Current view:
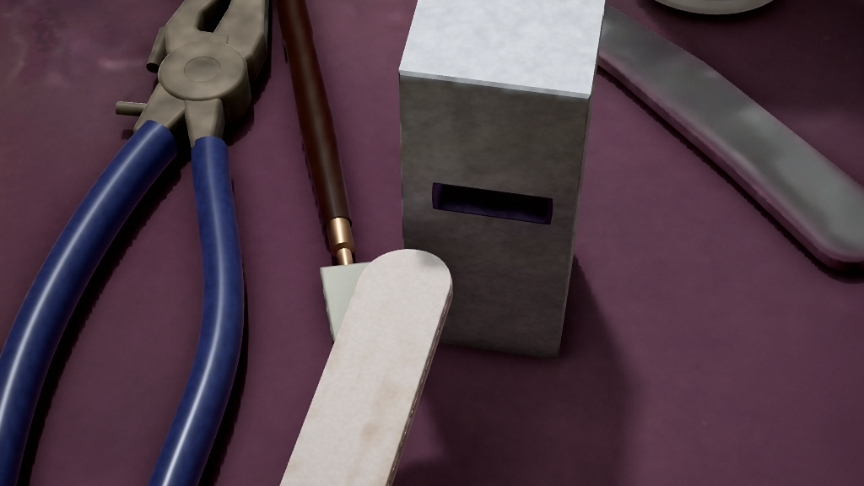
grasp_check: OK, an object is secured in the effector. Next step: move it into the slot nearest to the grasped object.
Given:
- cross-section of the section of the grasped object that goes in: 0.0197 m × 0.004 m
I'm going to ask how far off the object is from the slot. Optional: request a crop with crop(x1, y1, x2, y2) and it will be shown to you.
crop(130, 26, 590, 486)
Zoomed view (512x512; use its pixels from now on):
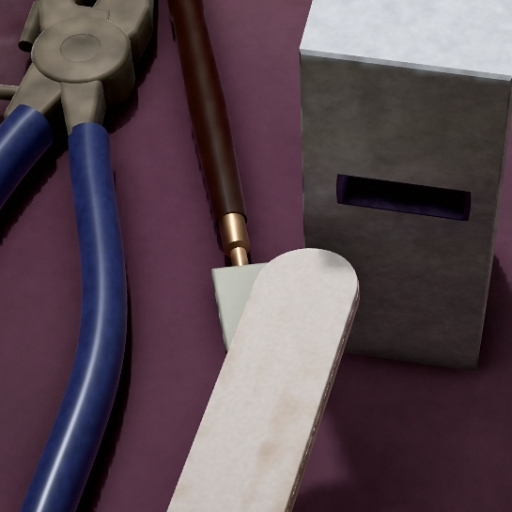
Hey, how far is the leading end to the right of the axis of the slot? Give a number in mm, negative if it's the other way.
-13
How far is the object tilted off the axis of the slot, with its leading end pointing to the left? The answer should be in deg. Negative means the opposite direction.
-5
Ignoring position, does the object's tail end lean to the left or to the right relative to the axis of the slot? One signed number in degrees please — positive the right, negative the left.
-5
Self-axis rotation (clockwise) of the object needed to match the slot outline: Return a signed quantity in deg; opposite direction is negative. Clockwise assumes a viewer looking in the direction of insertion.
8
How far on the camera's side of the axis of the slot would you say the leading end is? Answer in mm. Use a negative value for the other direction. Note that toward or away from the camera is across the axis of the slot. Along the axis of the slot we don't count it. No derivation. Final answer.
-8
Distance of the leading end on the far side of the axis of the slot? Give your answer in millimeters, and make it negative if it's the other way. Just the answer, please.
8
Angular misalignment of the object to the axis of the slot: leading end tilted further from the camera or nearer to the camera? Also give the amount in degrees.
further, 1°
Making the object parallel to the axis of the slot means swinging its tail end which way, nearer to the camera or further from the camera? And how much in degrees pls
further, 1°
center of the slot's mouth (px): [403, 197]
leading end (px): [319, 254]
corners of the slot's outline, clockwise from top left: [341, 175], [466, 192], [463, 219], [341, 202]
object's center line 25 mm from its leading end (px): [283, 357]
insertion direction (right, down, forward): [0.18, -0.76, 0.62]
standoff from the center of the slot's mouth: 12 mm
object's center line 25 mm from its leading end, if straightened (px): [294, 362]
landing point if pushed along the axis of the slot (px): [330, 208]
